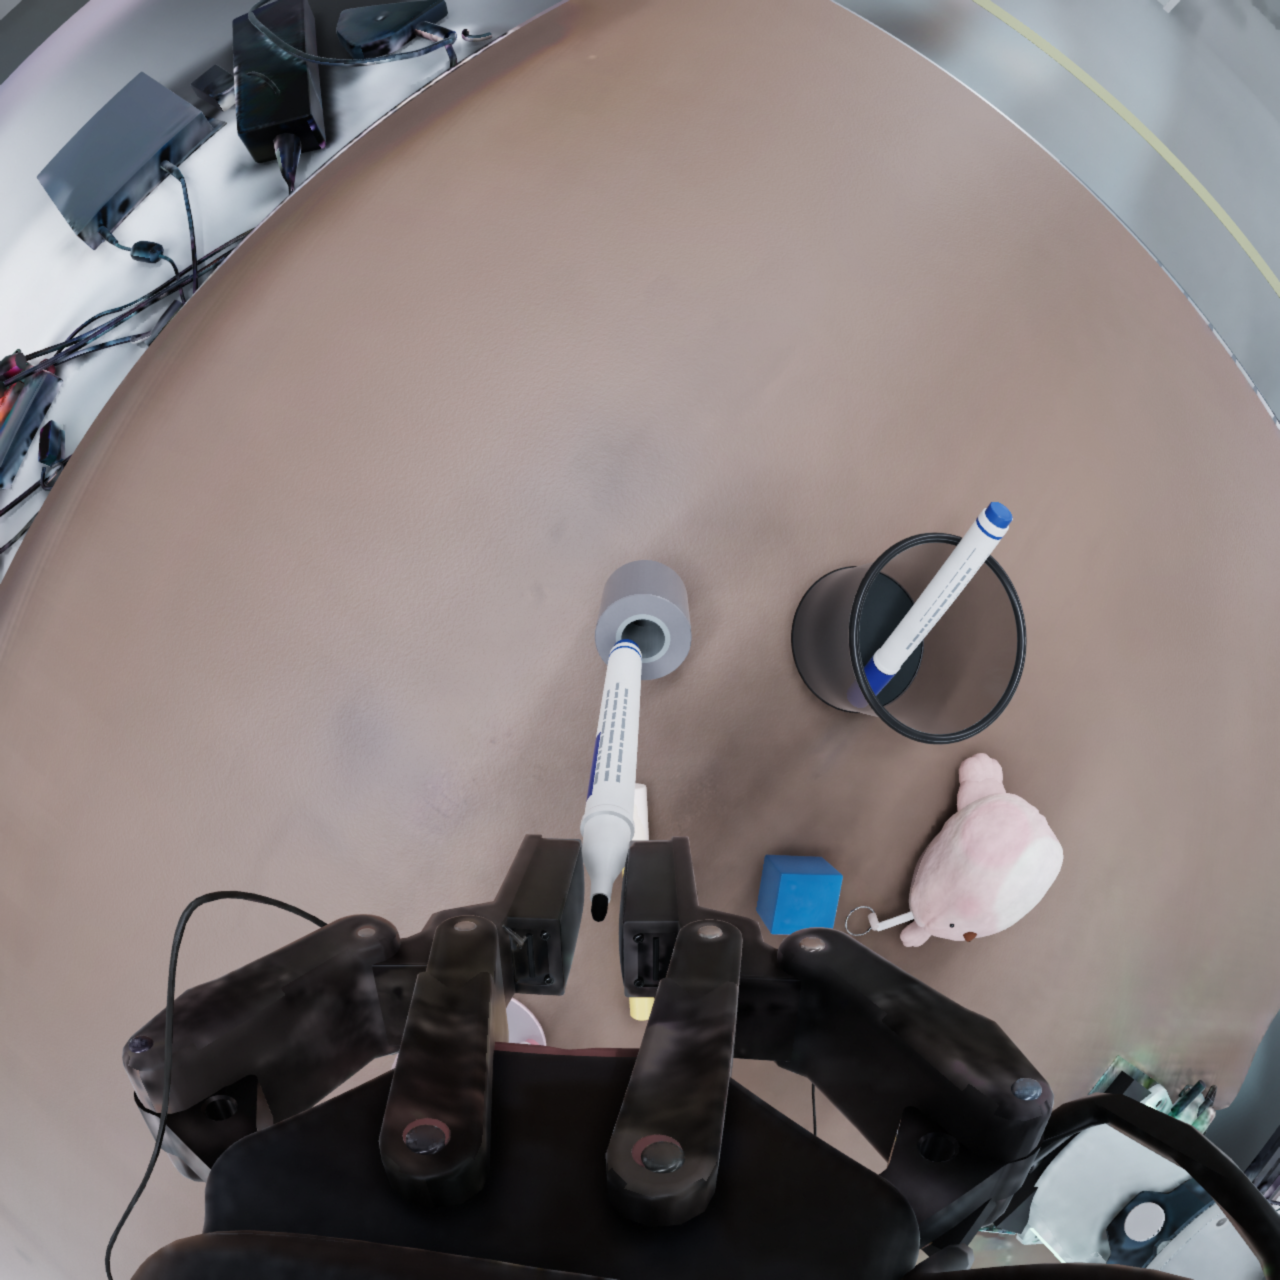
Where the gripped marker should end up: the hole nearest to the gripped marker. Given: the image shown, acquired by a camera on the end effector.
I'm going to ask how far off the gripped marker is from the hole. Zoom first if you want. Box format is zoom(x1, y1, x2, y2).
zoom(570, 600, 710, 740)
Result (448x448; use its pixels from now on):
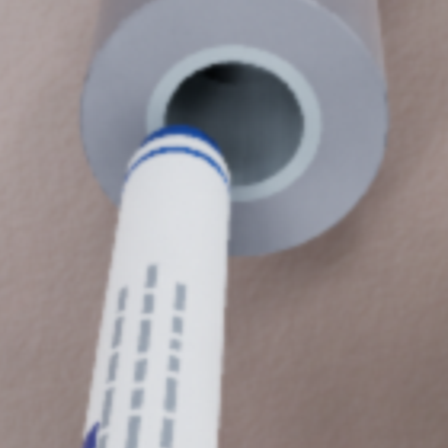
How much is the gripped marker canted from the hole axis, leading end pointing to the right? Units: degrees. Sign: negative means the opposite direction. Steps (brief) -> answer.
Leading end at (179, 162)
50 mm back along its center line: (157, 373)
If it were straight, that would be at (160, 376)
The difference has a component of 3.2 px to the left
At about 9.15 px/mm, that's 3.2 / 9.15 = 0.3 mm
Its rear end leans asin(0.3 / 50) = 0° that way
Answer: 0
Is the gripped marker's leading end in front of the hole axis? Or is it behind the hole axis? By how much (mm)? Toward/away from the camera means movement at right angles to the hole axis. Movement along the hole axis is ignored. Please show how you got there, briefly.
Leading end at (179, 162), hole at (233, 125)
Gap along the axis ≈ 0.2 mm
Pushed straight in, it lands at (180, 162)
Its miss has a component of 40.7 px away from the viewer
Scale that way ≈ 6.85 px/mm
Offset = 40.7 / 6.85 = 5.9 mm
Answer: 5.9 mm behind
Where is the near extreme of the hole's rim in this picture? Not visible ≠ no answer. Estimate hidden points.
(238, 61)
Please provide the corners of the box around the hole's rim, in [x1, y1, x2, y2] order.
[164, 61, 303, 186]
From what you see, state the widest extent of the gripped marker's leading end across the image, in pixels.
88
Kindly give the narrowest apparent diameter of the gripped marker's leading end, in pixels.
77
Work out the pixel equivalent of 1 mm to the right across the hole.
7.8
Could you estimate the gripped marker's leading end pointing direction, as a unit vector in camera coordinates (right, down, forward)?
[0.03, -0.45, 0.89]
